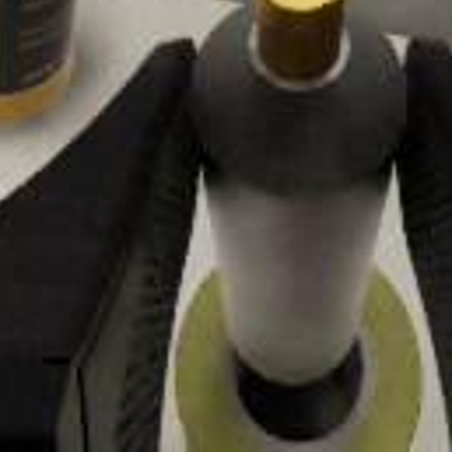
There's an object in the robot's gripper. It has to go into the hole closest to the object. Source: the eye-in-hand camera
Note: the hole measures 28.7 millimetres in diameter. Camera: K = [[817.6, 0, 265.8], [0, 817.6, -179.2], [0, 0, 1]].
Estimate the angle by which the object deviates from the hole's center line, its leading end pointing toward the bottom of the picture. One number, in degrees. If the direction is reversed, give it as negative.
0
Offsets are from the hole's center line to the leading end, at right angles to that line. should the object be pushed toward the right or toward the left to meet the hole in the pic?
toward the right
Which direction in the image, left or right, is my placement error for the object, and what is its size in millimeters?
Left, 1 mm
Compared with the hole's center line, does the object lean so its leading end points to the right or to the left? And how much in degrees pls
1° right
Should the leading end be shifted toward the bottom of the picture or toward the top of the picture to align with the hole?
down
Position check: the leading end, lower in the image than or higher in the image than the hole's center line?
higher
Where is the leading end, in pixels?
(291, 307)
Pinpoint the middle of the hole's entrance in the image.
(298, 362)
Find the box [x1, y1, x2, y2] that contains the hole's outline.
[232, 289, 362, 443]
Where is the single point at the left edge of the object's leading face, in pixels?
(226, 308)
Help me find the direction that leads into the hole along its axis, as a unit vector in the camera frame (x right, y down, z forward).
[0.00, 0.71, 0.71]
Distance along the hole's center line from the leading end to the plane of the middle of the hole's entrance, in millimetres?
Unclear when looking along the axis: probably 8 to 31 mm. A side view would help.
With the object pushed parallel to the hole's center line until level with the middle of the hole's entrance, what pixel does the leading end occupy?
(290, 326)
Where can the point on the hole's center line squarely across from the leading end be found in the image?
(299, 345)
